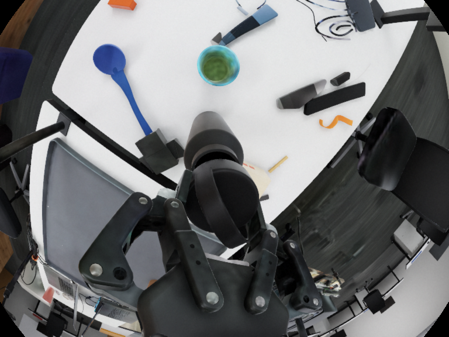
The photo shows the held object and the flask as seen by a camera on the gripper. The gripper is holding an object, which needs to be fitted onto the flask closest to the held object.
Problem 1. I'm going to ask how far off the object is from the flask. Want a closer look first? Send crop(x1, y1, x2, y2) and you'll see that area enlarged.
crop(140, 110, 310, 280)
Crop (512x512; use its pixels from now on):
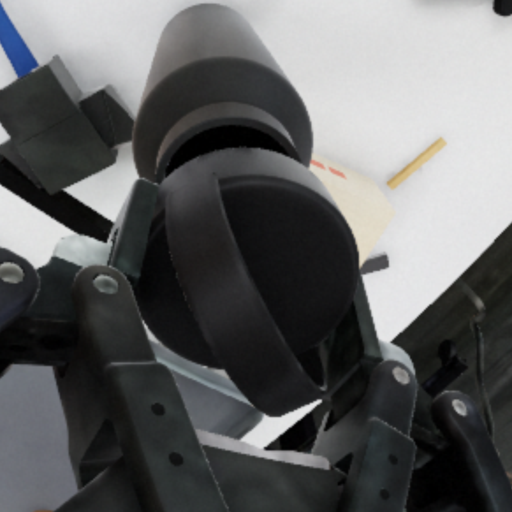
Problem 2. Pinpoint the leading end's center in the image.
(240, 244)
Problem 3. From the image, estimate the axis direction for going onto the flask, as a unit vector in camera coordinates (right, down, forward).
[-0.12, -0.42, 0.90]
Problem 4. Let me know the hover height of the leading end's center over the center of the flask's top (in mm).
31.0
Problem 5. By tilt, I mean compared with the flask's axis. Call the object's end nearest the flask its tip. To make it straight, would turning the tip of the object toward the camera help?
Yes
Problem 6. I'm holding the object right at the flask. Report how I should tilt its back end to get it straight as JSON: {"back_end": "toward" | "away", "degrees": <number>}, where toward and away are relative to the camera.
{"back_end": "away", "degrees": 3}
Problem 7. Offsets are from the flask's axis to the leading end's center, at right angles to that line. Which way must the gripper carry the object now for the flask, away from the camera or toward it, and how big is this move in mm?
Toward the camera, 2.6 mm.
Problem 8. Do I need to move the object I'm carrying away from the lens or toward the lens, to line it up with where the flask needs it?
I need to move it toward the lens.
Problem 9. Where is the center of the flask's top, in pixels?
(230, 189)
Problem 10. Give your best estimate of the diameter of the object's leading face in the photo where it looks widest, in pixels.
203
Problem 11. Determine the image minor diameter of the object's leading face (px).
177
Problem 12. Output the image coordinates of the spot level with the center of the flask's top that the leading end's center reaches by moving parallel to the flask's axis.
(231, 195)
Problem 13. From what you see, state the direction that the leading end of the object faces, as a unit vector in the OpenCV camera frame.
[-0.12, -0.37, 0.92]
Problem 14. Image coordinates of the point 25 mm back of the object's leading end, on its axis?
(249, 291)
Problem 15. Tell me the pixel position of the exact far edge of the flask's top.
(241, 252)
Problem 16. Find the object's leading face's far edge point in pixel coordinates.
(254, 324)
